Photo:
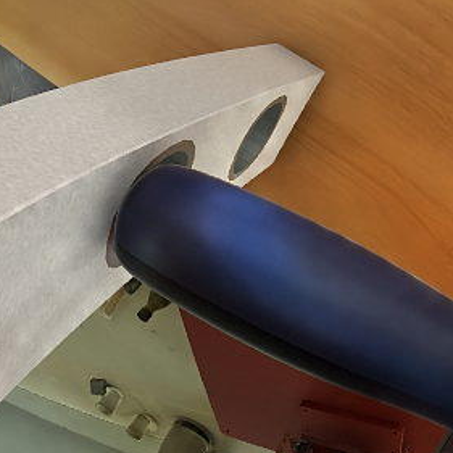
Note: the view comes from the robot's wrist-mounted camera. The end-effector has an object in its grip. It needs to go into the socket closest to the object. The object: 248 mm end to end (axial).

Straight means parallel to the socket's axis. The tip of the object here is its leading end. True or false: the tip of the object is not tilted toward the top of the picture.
True

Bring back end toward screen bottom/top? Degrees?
Toward screen bottom, 7.0°

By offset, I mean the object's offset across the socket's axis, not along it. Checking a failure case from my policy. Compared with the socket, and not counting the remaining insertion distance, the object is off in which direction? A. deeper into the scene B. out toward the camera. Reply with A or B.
B

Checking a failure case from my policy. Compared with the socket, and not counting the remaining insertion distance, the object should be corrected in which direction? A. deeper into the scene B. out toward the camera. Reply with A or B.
A

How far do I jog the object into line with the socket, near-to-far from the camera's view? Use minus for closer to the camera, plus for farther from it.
+18 mm
